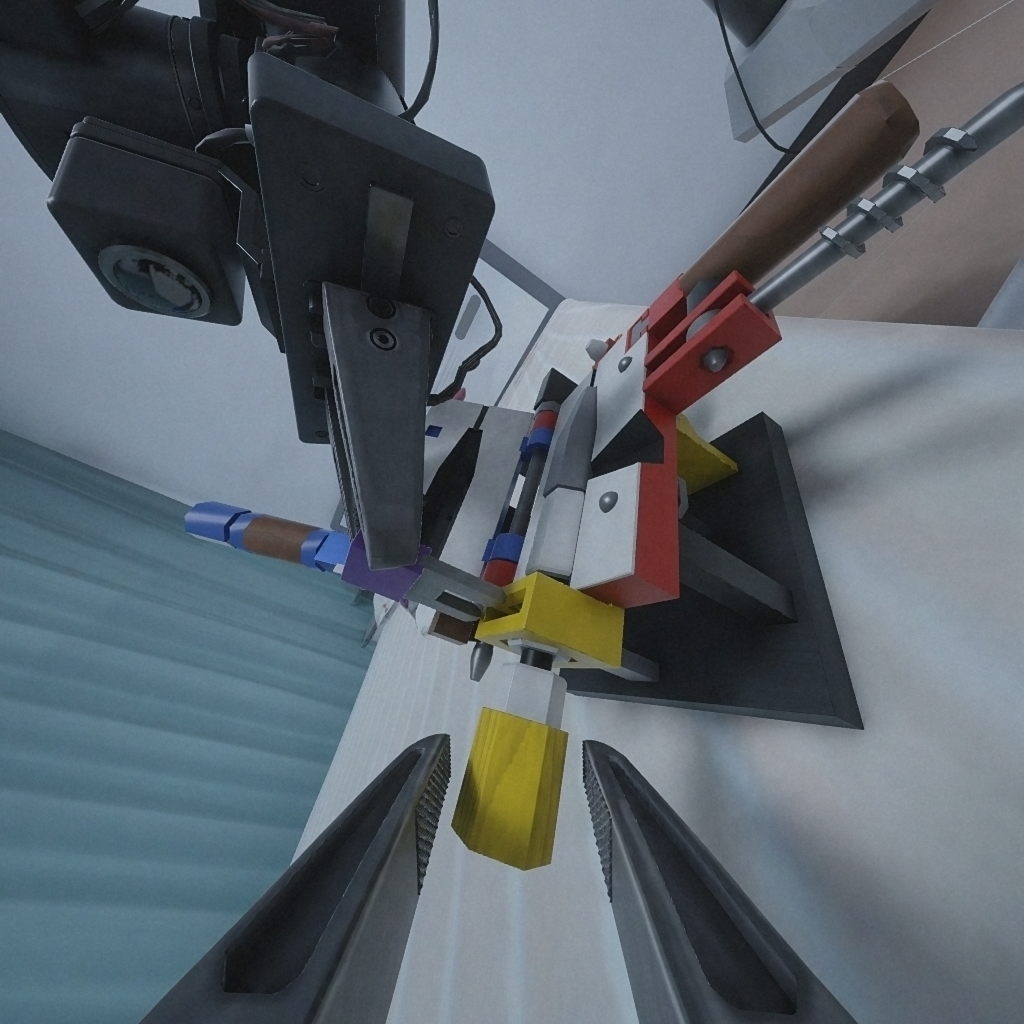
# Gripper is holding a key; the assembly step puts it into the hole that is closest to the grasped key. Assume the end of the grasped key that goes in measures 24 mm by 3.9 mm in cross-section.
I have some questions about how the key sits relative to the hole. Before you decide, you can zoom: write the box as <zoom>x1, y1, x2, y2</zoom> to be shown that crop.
<zoom>350, 470, 590, 710</zoom>
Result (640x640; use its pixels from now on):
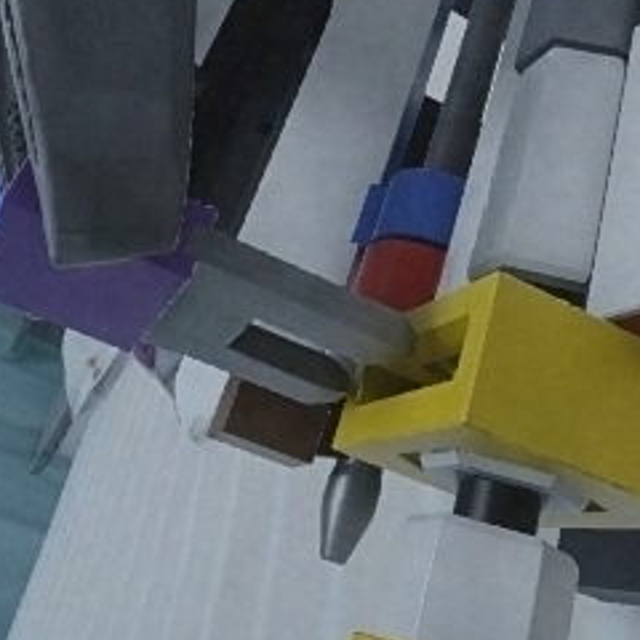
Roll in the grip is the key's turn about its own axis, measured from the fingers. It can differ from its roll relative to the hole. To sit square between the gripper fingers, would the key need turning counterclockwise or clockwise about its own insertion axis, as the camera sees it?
Clockwise
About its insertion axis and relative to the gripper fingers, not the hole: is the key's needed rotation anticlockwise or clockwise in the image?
clockwise
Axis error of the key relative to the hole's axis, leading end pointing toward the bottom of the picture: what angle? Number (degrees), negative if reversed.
0.3
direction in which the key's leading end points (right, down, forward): [0.85, 0.45, 0.27]
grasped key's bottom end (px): (374, 372)
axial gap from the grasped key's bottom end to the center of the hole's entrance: 0.8 mm
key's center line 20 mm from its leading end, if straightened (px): (211, 304)
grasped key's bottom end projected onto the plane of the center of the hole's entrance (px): (380, 374)
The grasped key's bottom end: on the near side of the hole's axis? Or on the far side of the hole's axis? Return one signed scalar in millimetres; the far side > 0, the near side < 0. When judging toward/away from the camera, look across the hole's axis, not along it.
6.6
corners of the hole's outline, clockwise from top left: (369, 354), (470, 314), (454, 378), (353, 406)
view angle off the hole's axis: 68.8°
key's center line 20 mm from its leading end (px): (212, 303)
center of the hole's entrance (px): (407, 364)
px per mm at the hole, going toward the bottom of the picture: 9.7
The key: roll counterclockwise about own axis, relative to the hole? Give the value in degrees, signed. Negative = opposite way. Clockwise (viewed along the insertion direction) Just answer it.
7.9
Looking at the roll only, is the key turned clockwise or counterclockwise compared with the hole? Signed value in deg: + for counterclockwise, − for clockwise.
7.9
